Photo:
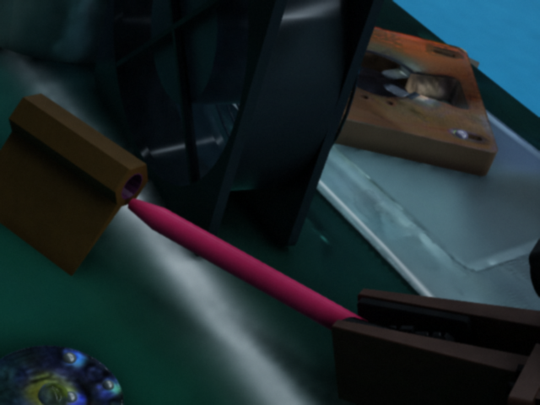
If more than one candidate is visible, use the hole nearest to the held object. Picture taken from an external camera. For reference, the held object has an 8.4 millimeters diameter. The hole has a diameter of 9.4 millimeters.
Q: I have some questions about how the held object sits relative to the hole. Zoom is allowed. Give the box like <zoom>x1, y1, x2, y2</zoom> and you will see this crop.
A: <zoom>110, 150, 220, 260</zoom>
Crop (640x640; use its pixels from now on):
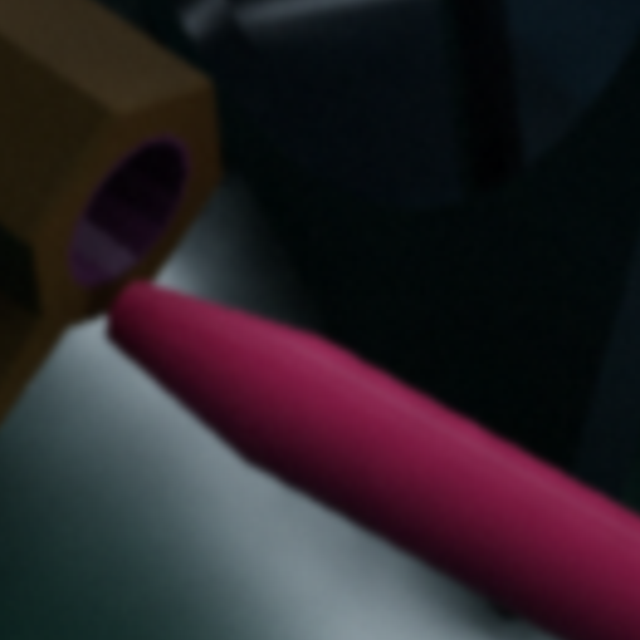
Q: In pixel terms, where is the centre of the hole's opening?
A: (129, 211)
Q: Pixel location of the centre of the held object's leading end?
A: (125, 310)
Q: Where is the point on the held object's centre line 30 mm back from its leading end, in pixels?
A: (554, 553)
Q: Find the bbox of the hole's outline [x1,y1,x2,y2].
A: [74, 140, 184, 282]
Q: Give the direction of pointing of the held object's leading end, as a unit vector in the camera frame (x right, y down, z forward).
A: [-0.84, -0.45, 0.29]
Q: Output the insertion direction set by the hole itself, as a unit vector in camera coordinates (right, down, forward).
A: [-0.78, -0.51, 0.35]
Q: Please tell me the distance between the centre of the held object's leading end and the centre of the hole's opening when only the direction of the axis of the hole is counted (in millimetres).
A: 1.7 mm
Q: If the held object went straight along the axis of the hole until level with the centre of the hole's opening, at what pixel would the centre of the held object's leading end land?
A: (103, 295)
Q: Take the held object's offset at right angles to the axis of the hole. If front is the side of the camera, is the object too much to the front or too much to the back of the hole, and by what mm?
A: Too much to the back, 3.3 mm.
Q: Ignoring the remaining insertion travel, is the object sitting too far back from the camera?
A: Yes.
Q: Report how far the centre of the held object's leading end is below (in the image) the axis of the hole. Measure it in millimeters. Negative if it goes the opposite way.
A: 4.8
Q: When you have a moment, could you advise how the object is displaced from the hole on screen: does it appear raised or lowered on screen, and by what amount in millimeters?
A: Lowered, 4.8 mm
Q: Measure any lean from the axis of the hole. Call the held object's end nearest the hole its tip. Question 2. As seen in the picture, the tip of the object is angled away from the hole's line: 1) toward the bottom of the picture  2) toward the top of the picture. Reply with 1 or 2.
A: 1
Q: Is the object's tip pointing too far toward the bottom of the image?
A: Yes
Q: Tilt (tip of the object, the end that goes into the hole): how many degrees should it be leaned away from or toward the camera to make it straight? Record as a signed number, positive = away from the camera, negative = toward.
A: 3°
